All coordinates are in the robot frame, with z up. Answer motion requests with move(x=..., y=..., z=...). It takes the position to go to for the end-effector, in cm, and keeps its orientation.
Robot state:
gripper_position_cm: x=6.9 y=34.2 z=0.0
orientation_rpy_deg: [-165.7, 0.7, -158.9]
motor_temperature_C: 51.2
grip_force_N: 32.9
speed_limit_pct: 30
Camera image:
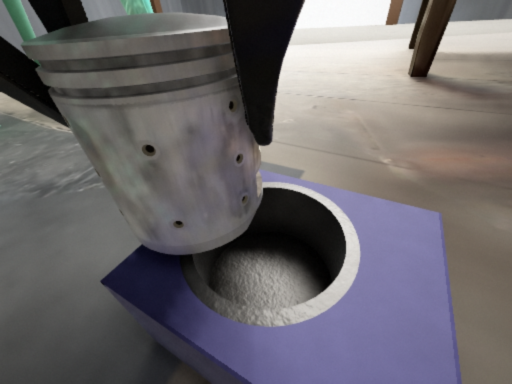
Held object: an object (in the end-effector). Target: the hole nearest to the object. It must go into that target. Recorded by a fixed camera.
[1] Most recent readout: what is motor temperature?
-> 51.2 C
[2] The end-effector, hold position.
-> move(x=6.9, y=34.2, z=0.0)
